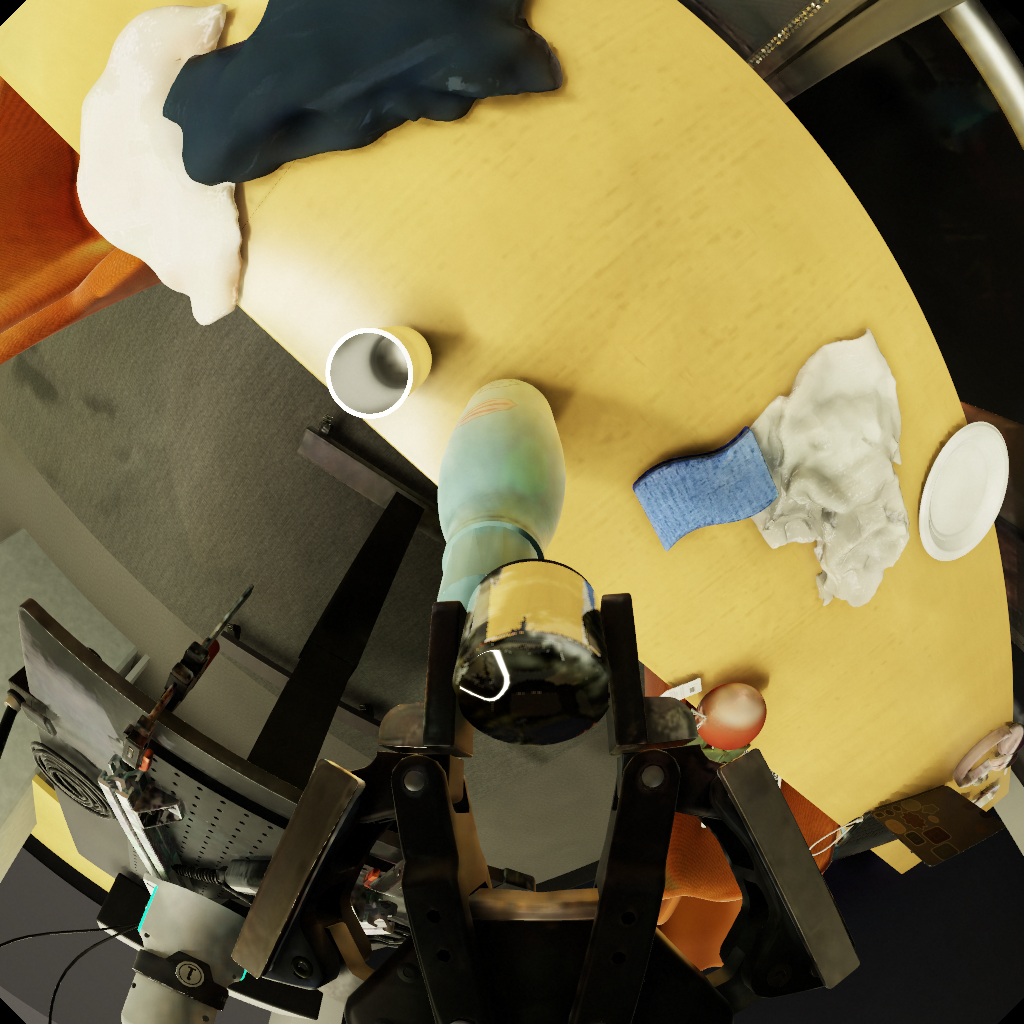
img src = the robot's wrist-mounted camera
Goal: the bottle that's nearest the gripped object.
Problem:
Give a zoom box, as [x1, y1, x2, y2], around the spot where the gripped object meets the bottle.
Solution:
[350, 430, 670, 750]
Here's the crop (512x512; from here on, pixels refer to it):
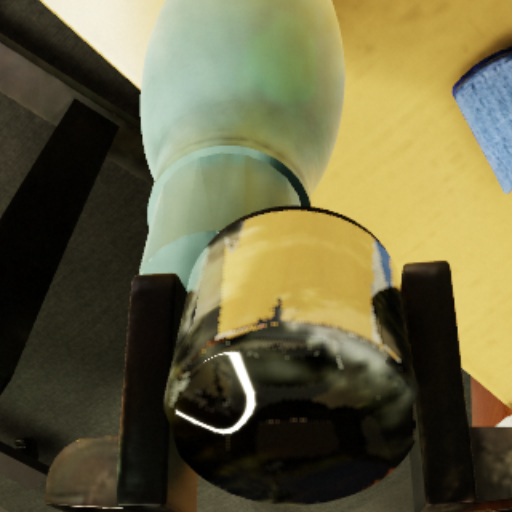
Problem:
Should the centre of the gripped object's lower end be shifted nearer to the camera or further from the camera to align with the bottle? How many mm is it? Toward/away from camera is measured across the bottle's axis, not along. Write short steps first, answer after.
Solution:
Leading end at (294, 293), bottle at (222, 305)
Gap along the axis ≈ 2.5 mm
Pushed straight on, it lands at (294, 285)
Its miss has a component of 22.4 px nearer to the camera
Scale that way ≈ 4.47 px/mm
Offset = 22.4 / 4.47 = 5.0 mm
Answer: Further, 5.0 mm
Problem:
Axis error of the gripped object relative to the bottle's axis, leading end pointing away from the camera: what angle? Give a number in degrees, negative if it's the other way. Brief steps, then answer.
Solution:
If it were straight, the gripped object would be seen about 36° from end-on
It's seen about 37° from end-on
Its back end leans 37 - 36 = 1° further from the camera, so its leading end points nearer to the camera
Answer: -1
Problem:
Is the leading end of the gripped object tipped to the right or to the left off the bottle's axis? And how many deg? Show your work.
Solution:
Leading end at (294, 293)
30 mm back along its center line: (295, 415)
If it were straight, that would be at (299, 412)
The difference has a component of 3.7 px to the left
At about 6.9 px/mm, that's 3.7 / 6.9 = 0.5 mm
Its back end leans asin(0.5 / 30) = 1° that way, so its leading end points to the right
Answer: Right, 1 degree
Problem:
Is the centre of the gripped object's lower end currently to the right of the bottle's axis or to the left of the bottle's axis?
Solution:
Right
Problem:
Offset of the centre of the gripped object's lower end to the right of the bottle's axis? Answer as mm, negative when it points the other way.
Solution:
12.9
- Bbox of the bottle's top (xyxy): [135, 230, 310, 371]
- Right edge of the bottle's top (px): (311, 307)
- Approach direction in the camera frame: [0.02, -0.40, 0.92]
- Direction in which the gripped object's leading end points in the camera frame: [0.04, -0.42, 0.91]
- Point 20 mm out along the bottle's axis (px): (215, 378)
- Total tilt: 2 degrees
